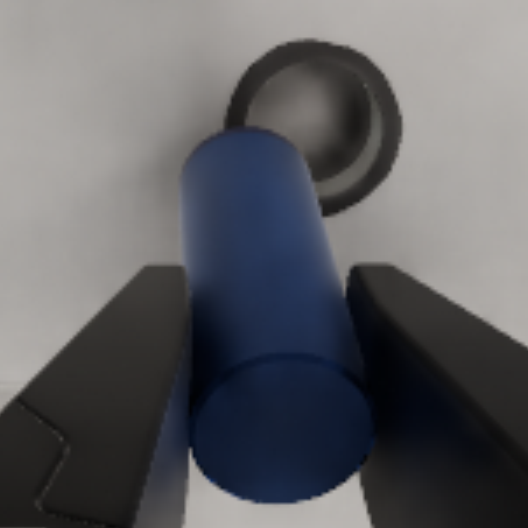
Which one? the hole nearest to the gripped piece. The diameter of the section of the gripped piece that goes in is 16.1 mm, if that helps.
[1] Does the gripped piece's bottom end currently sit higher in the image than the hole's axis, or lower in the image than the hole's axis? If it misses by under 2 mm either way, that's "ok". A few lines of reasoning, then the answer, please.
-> Leading end at x=244, y=186, hole at x=314, y=130
Gap along the axis ≈ 2.2 mm
Pushed straight in, it lands at x=243, y=182
Its miss has a component of 52.6 px toward the bottom of the picture
Scale that way ≈ 7.99 px/mm
Offset = 52.6 / 7.99 = 6.6 mm
=> Lower

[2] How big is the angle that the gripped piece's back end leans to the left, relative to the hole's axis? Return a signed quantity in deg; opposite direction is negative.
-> 0

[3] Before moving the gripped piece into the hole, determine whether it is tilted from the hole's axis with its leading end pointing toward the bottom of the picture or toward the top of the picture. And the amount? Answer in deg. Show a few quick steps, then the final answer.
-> Leading end at x=244, y=186
50 mm back along its center line: x=284, y=433
If it were straight, that would be at x=290, y=332
The difference has a component of 105.6 px toward the bottom of the picture
At about 11.27 px/mm, that's 105.6 / 11.27 = 9.4 mm
Its back end leans asin(9.4 / 50) = 11° that way, so its leading end points toward the top of the picture
=> Up, 11°

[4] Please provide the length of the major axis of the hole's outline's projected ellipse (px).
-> 139 px

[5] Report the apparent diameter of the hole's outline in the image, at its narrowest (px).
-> 135 px

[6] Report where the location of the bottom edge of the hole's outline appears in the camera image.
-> x=312, y=198

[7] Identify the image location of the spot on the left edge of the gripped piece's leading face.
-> x=178, y=185

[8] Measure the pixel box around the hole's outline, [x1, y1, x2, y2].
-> [245, 60, 383, 198]

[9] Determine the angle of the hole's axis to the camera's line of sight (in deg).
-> 13°
